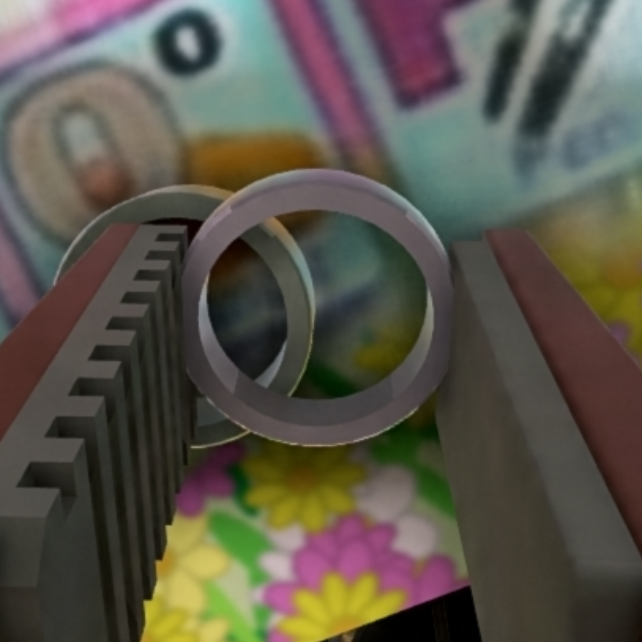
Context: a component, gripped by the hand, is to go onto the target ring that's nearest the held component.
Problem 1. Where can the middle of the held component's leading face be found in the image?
[316, 301]
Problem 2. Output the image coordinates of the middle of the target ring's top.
[179, 325]
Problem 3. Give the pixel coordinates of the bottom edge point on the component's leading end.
[316, 421]
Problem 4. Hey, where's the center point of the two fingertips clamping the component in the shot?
[316, 330]
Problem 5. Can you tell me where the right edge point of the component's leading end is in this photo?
[453, 302]
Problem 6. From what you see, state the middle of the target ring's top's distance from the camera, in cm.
7.8 cm
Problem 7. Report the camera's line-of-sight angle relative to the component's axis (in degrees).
22 degrees
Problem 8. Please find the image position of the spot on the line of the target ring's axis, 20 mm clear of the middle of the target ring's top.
[126, 396]
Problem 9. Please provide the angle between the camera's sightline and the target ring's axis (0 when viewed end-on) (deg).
18 degrees
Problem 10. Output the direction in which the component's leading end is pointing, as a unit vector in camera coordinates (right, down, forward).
[0.03, -0.36, 0.93]
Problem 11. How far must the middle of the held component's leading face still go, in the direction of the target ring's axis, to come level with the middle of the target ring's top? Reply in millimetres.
2.1 mm
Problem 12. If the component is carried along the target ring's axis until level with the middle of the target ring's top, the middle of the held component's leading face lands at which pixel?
[317, 296]
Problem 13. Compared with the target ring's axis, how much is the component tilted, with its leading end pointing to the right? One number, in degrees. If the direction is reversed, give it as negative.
0
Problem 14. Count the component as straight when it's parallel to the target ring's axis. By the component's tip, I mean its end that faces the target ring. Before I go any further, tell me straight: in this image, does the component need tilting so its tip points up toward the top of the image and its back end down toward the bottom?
No
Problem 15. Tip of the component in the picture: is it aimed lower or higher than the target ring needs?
higher
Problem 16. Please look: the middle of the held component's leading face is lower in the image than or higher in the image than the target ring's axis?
higher
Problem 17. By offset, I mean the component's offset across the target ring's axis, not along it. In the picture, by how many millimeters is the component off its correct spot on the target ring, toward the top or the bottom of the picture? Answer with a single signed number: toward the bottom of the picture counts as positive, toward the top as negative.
-2.7 mm
